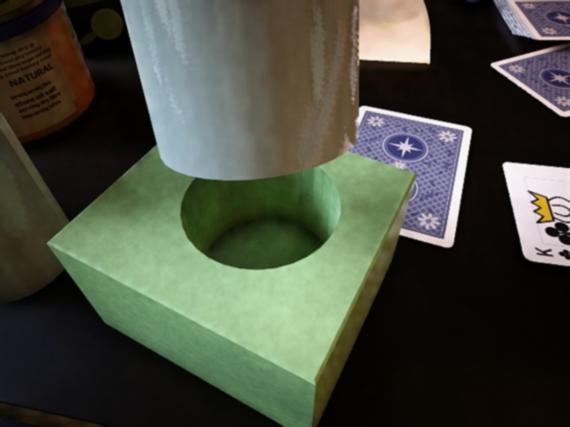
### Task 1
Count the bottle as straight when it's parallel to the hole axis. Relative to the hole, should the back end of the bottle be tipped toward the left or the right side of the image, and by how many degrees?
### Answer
Toward the right side, 2 degrees

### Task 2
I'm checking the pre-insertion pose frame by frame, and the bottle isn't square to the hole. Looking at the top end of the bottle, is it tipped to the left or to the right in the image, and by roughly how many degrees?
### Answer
To the left, about 2°

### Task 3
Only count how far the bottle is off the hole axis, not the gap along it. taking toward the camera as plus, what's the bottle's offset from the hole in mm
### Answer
+6.3 mm

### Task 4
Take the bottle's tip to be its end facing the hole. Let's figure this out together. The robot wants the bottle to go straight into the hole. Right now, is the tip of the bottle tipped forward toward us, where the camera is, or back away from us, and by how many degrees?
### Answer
Forward toward us, 19 degrees.

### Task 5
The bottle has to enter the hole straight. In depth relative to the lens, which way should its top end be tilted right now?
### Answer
Toward the lens

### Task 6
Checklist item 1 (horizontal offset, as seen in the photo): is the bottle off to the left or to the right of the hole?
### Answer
Right

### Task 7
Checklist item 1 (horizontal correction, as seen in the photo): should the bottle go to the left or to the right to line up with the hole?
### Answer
Left
